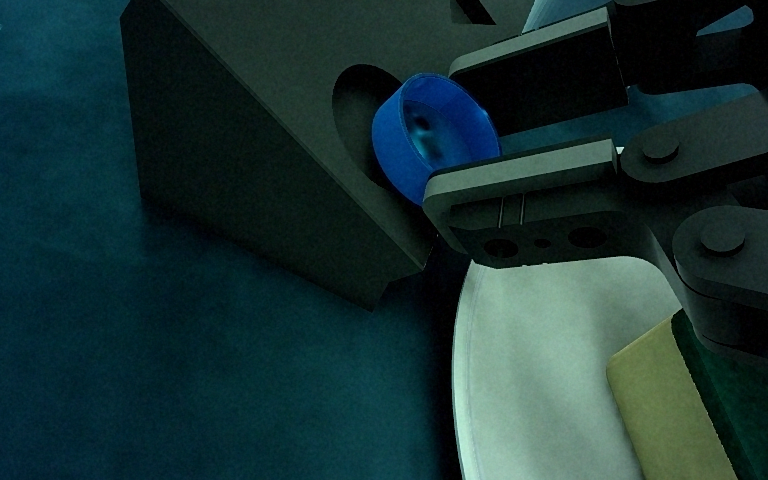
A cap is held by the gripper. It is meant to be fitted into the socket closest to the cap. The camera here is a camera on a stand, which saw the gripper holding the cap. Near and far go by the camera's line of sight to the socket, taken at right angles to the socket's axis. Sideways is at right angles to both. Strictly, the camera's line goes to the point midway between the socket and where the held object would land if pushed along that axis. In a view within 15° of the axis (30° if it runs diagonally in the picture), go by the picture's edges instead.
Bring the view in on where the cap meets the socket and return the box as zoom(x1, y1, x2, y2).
zoom(240, 0, 550, 310)
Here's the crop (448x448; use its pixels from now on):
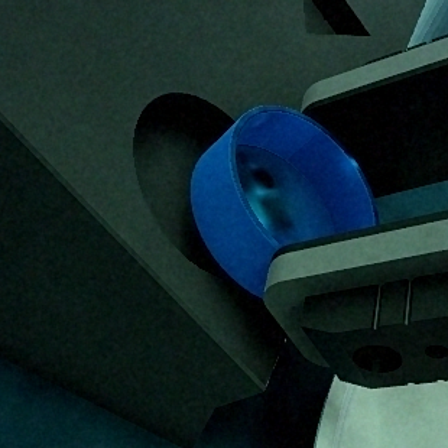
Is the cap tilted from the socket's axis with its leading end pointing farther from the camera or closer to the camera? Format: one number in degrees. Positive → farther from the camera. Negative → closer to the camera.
4
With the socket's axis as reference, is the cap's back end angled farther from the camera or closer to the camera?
Closer
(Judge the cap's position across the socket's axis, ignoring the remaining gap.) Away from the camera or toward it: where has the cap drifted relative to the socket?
Away from it
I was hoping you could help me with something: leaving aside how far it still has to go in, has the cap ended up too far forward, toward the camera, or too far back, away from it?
back
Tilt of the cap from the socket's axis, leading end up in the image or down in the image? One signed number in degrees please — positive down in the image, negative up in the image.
8
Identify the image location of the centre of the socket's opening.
[213, 185]
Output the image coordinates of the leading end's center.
[266, 222]
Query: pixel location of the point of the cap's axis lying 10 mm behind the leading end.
[306, 191]
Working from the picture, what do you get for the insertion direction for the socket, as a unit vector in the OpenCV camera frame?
[-0.68, 0.28, 0.68]
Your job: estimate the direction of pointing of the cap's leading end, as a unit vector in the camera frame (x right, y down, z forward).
[-0.56, 0.36, 0.75]
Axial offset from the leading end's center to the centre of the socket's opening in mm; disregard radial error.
4 mm
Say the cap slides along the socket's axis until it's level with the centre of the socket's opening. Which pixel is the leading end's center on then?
[250, 231]
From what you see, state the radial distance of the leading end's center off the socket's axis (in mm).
10
